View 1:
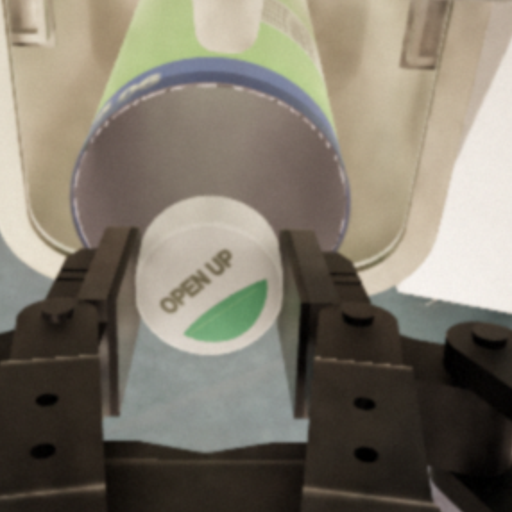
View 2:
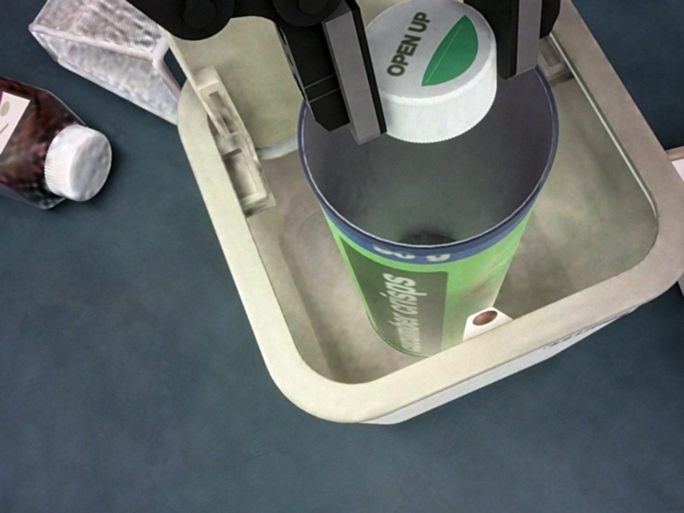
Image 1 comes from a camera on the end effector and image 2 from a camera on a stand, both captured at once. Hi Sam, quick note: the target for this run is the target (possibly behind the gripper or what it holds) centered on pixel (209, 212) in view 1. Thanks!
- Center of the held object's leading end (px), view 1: (209, 261)
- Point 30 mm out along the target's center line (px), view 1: (204, 294)
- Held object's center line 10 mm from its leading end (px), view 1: (209, 283)
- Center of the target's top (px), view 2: (425, 124)
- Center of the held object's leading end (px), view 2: (428, 88)
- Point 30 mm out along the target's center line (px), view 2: (424, 61)
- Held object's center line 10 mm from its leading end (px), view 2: (425, 58)
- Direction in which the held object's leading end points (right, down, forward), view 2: [0.18, 0.45, 0.87]
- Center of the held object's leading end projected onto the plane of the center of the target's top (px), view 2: (428, 124)
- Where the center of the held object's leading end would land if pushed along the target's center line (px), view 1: (212, 214)
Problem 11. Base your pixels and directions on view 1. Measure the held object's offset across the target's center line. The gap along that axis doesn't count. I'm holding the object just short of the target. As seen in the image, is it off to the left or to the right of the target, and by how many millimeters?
To the right, 0.8 mm
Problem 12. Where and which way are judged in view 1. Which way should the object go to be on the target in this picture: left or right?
left
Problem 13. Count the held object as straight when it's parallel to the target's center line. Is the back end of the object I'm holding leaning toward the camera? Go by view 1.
Yes.
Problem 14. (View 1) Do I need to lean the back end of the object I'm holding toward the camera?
No.
